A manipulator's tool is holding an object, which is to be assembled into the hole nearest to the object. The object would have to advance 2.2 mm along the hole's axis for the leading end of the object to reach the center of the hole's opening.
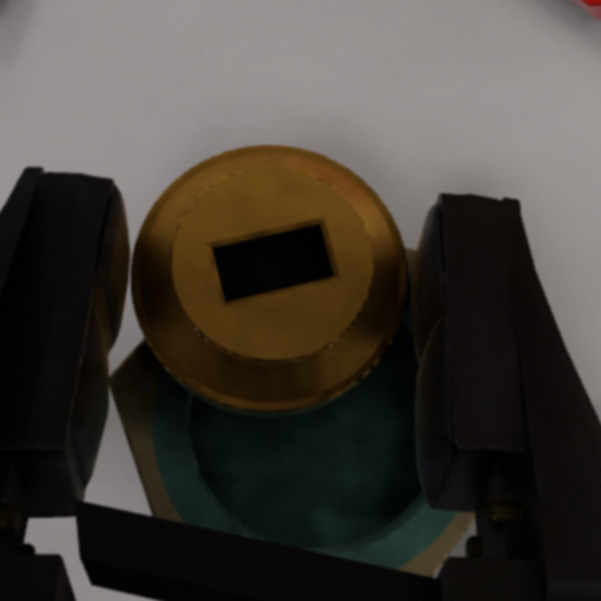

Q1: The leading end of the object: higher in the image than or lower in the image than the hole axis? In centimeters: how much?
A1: higher, 2.10 cm
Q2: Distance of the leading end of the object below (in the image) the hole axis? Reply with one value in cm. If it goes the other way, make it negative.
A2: -2.10
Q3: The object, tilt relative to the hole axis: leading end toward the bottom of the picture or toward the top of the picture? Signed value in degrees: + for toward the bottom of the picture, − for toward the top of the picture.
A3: 4
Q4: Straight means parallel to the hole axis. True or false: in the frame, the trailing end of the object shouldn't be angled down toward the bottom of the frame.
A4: False
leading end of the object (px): (271, 286)
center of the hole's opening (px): (324, 415)
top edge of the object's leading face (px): (275, 163)
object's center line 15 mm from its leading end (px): (273, 264)
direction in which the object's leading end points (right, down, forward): [-0.16, 0.25, 0.96]
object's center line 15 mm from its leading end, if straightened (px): (273, 271)
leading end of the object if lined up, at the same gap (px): (325, 415)
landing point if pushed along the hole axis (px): (271, 288)
